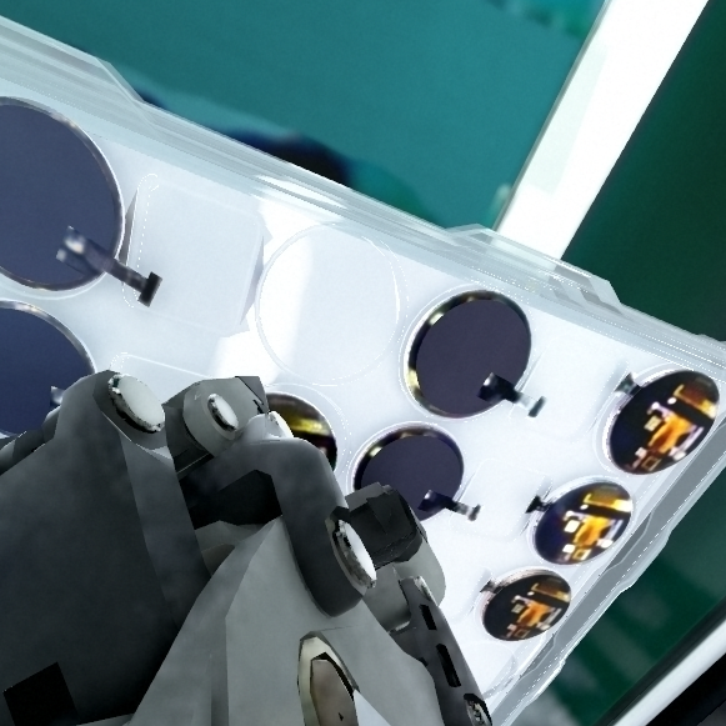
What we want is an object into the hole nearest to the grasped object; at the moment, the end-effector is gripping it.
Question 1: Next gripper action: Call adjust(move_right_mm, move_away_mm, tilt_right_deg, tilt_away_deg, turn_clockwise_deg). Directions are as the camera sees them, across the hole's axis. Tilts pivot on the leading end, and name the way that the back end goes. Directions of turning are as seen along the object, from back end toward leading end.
adjust(4.7, 1.5, 5, 2, 0)
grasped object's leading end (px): (272, 452)
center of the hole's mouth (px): (284, 448)
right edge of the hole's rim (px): (350, 440)
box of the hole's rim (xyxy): [217, 384, 349, 503]
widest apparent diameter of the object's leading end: 130 px
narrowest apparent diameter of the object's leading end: 117 px
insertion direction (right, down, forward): [-0.09, -0.39, 0.92]
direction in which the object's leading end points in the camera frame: [-0.01, -0.37, 0.93]
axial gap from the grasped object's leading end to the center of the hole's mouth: 5.7 mm
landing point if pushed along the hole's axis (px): (271, 446)
